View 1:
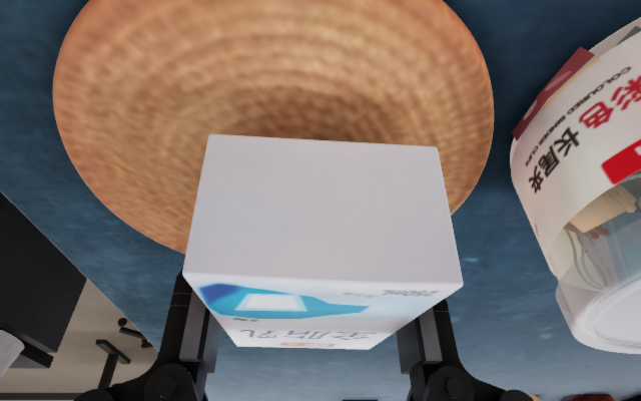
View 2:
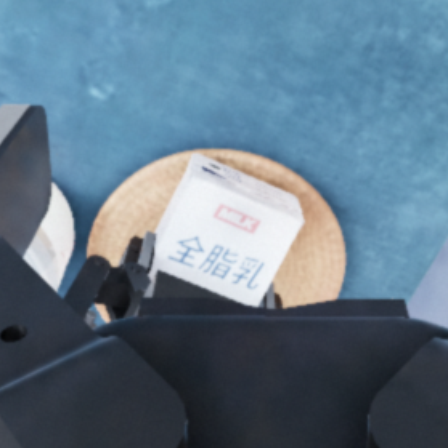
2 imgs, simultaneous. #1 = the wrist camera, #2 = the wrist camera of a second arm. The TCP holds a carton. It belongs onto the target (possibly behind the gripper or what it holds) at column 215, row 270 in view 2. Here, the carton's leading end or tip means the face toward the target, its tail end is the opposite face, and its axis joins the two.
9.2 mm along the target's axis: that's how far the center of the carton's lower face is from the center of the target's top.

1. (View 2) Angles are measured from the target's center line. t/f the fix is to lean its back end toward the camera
false
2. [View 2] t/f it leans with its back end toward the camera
true
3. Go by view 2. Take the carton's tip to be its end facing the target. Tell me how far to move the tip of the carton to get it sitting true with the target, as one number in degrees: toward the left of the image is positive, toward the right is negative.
-3°
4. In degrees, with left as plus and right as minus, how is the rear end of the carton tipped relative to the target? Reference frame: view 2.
-3°
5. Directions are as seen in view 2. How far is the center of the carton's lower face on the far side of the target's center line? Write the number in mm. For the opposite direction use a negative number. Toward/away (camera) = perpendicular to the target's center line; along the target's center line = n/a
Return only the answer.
-17.9
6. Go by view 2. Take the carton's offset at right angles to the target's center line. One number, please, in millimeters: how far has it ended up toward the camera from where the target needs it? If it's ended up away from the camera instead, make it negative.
+17.9 mm
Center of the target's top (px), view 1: (281, 181)
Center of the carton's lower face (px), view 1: (312, 224)
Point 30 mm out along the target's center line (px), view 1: (277, 250)
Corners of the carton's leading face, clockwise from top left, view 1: (208, 131), (438, 145), (364, 270), (244, 266)
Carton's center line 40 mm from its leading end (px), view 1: (311, 328)
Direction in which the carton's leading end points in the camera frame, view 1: [0.00, -0.87, 0.50]
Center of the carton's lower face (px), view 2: (205, 252)
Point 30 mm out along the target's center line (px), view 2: (212, 302)
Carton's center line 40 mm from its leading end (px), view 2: (204, 286)
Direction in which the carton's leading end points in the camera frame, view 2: [-0.10, -0.22, 0.97]
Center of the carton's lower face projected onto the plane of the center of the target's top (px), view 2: (206, 244)
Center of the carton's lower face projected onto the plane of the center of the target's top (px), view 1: (312, 205)
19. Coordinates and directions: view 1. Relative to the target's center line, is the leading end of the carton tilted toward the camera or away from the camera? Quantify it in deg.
Toward, 8 degrees
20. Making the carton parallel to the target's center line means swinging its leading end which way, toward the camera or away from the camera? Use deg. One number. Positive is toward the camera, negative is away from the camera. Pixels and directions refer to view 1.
-8
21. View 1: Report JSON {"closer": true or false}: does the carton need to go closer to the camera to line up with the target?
{"closer": true}
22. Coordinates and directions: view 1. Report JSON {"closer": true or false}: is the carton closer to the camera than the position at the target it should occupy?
{"closer": false}
